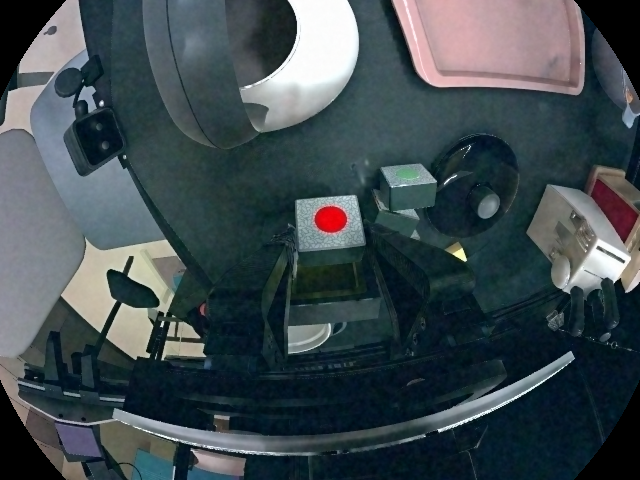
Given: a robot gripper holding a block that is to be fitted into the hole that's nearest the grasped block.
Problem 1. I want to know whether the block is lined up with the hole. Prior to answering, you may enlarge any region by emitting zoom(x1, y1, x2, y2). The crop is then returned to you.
zoom(250, 170, 390, 310)
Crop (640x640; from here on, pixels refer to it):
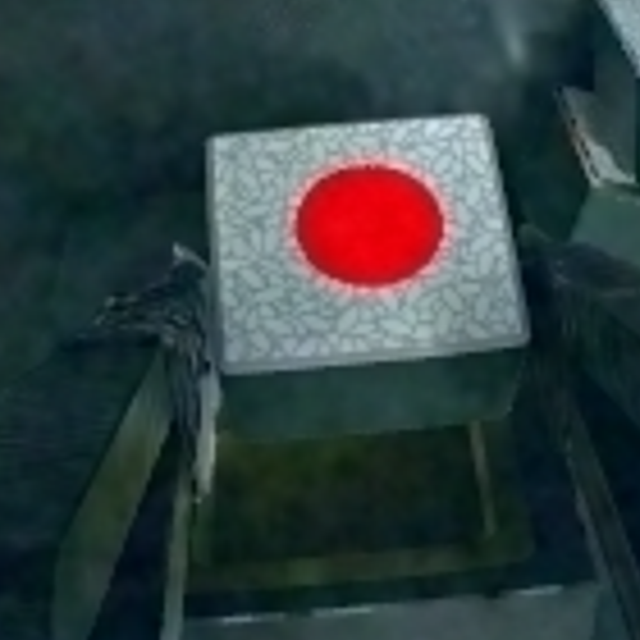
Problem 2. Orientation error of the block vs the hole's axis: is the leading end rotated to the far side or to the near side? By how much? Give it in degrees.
far side, 19 degrees
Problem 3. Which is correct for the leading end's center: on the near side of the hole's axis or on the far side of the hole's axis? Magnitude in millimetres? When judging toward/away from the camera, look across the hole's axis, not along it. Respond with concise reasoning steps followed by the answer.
Leading end at (359, 320), hole at (340, 447)
Gap along the axis ≈ 13.5 mm
Pushed straight in, it lands at (365, 390)
Its miss has a component of 53.9 px to the far side
Scale that way ≈ 4.84 px/mm
Offset = 53.9 / 4.84 = 11.1 mm
Answer: far side, 11.1 mm
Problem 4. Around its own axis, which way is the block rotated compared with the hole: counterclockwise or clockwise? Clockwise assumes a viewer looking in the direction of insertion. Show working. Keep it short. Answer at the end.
Across its leading end, its midline runs from (223, 331) to (493, 309)
Matched to the hole, that would run from (223, 327) to (493, 313)
So it's rolled about 2° counterclockwise
Answer: counterclockwise
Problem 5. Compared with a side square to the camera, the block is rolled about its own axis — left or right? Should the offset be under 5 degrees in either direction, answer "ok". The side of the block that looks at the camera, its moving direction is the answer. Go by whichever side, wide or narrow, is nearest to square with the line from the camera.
right
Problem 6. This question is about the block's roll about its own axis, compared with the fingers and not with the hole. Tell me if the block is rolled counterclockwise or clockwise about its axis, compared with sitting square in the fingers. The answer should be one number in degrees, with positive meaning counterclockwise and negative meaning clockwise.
1
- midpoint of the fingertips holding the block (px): (357, 271)
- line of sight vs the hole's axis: 44 degrees
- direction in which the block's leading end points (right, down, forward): [0.01, 0.53, 0.85]
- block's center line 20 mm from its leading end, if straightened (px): (348, 200)
